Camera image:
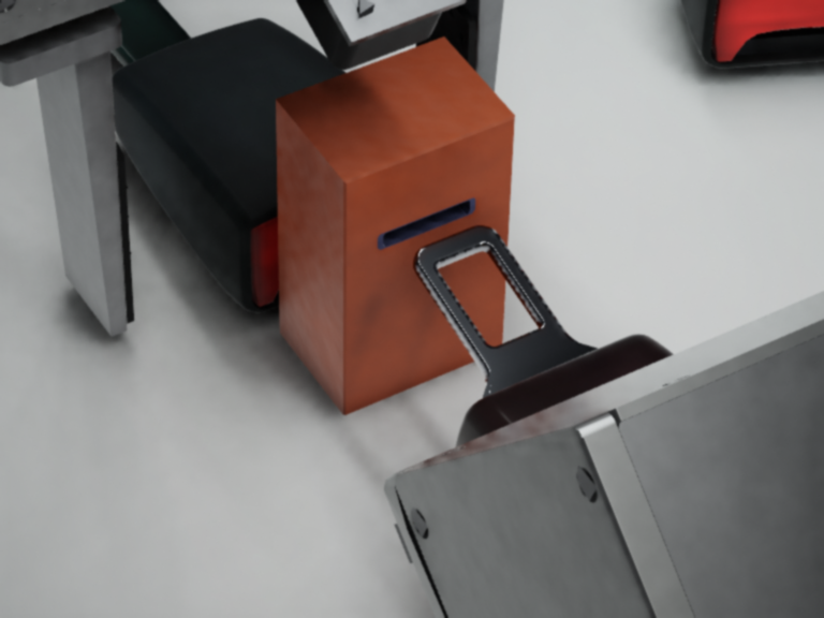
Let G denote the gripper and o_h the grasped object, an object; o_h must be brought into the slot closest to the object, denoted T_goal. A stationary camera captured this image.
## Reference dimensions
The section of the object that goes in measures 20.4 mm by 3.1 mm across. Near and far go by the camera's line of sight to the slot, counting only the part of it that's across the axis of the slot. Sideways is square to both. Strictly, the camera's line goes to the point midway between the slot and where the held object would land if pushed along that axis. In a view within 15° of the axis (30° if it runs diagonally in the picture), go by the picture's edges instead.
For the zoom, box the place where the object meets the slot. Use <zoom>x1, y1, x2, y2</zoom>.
<zoom>270, 110, 570, 410</zoom>
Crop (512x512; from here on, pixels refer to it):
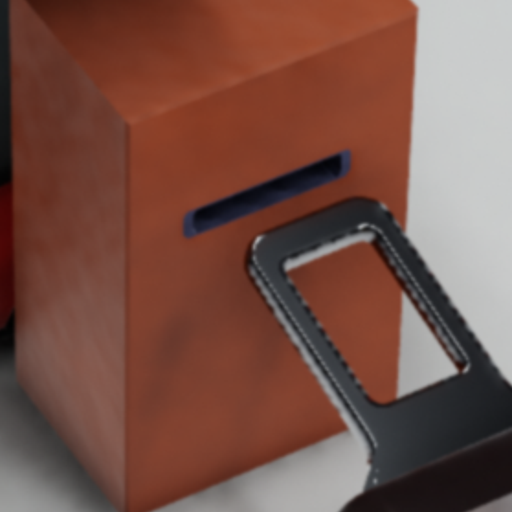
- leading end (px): (302, 219)
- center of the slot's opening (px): (267, 194)
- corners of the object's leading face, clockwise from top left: (240, 238), (367, 187), (363, 201), (237, 251)
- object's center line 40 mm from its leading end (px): (469, 467)
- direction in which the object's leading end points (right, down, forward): [-0.50, -0.76, 0.43]
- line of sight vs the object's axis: 64°
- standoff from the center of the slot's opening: 7.5 mm
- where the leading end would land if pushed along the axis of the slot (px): (271, 183)

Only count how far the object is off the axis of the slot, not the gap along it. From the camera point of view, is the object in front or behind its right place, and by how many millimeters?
In front, 1.1 mm

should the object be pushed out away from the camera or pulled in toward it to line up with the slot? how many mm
pushed out away from the camera, 1.1 mm

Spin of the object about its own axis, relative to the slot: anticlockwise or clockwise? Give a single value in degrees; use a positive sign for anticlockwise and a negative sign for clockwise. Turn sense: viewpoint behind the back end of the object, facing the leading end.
-1

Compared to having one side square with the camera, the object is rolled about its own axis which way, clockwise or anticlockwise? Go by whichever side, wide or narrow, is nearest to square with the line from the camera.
clockwise

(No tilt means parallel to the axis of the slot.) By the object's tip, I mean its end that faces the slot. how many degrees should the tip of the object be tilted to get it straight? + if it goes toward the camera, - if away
-11°

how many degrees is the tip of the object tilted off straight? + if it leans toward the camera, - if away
+11°
